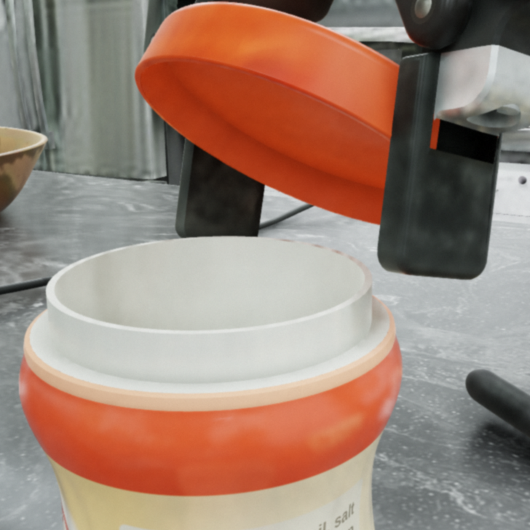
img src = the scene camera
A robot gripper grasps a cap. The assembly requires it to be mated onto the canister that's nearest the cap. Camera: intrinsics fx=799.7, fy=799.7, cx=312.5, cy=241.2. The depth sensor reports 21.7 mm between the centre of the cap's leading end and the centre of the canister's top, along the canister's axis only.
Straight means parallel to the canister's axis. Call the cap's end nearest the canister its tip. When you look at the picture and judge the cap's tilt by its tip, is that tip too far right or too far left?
The tip is too far left.
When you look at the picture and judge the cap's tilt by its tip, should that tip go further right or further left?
The tip should go further right.
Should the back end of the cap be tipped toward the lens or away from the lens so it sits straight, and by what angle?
Toward the lens, 25°
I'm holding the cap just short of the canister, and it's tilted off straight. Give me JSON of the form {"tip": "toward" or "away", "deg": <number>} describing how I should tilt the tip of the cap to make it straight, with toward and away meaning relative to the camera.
{"tip": "away", "deg": 25}
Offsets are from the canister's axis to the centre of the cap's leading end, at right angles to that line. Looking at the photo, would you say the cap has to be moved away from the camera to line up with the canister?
No
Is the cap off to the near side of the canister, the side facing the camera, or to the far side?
far
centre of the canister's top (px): (212, 275)
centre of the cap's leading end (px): (293, 155)
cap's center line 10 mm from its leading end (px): (312, 115)
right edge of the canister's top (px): (371, 271)
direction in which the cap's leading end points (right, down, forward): [-0.39, 0.90, -0.19]
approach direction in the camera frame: [0.00, 0.97, 0.25]
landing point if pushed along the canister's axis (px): (294, 252)
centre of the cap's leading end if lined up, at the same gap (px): (209, 168)
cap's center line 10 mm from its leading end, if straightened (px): (293, 108)
